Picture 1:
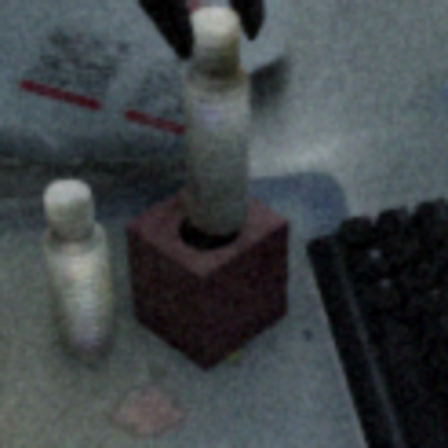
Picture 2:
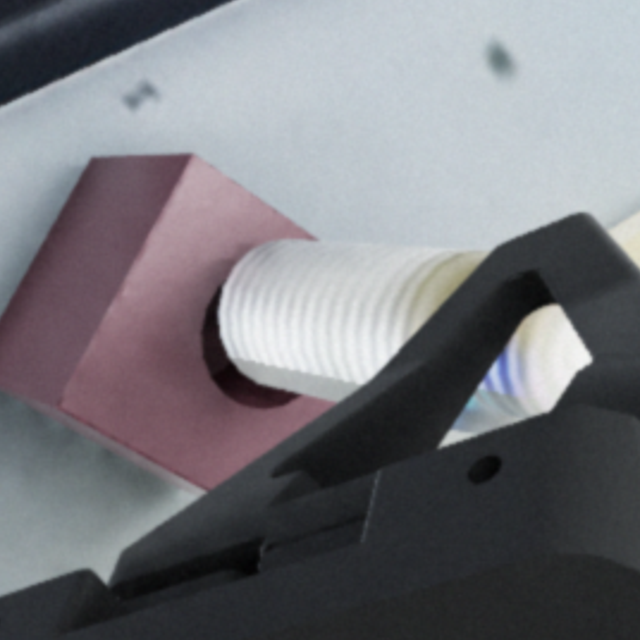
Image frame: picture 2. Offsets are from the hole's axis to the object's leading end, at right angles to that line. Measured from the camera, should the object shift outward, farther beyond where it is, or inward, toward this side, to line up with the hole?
Outward
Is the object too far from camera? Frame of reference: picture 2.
No
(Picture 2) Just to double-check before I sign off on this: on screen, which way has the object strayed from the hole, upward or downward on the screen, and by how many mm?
Upward, 4 mm
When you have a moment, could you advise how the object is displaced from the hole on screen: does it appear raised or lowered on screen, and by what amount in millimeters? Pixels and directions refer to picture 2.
Raised, 4 mm
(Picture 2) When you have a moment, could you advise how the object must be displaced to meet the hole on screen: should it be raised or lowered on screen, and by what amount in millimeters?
Lowered, 4 mm
